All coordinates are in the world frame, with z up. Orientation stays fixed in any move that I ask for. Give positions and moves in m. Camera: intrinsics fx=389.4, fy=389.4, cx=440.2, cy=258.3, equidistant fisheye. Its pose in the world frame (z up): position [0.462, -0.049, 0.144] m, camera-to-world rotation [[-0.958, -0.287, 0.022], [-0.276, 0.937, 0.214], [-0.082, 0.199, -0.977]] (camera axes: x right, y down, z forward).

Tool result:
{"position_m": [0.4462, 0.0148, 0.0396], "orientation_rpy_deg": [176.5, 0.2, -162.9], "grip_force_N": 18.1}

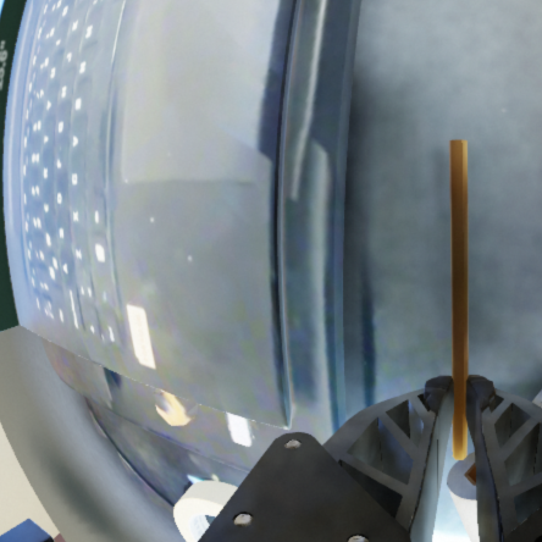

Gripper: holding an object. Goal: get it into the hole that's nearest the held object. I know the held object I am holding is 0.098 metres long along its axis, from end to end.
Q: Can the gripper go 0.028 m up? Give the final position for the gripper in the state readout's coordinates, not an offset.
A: [0.4462, 0.0148, 0.0676]
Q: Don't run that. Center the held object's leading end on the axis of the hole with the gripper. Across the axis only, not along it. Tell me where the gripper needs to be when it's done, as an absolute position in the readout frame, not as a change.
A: [0.4397, 0.0107, 0.0470]
